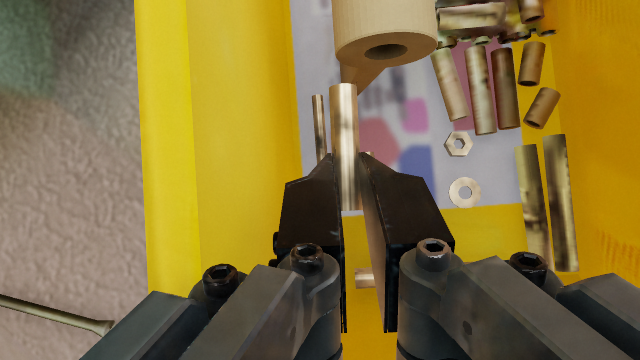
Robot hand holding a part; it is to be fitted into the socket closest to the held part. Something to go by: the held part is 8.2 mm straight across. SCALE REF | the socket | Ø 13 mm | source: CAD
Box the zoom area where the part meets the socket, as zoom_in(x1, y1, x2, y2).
zoom_in(240, 10, 450, 220)
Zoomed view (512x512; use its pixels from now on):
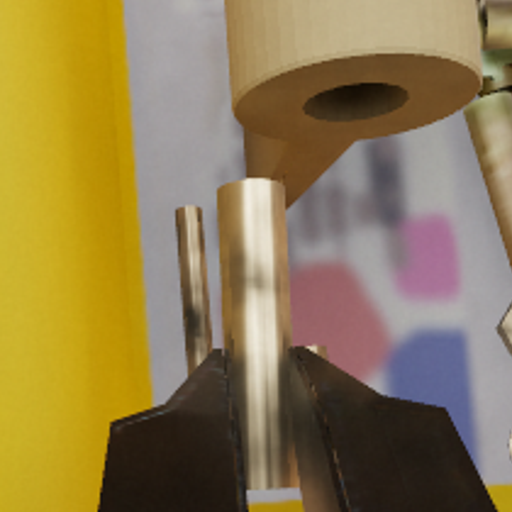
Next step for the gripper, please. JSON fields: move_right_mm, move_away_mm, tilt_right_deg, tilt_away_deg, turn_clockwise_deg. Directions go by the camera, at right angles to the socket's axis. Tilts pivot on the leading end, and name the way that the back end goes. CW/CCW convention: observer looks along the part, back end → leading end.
{"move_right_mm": 13.7, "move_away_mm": 2.1, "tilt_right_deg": 1, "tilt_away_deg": 0, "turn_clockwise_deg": 0}
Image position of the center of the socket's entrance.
[355, 103]
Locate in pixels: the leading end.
[250, 189]
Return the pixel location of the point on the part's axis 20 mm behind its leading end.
[258, 349]
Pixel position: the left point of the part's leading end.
[216, 191]
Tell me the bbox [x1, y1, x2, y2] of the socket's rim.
[302, 83, 409, 121]
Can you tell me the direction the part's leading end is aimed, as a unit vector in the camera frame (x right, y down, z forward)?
[-0.04, -1.00, 0.08]
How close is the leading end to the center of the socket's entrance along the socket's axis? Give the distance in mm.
10.1 mm
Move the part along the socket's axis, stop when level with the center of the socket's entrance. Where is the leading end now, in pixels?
[244, 108]
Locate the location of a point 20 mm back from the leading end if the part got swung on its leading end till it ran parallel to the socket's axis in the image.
[261, 349]
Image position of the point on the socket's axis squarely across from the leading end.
[361, 182]
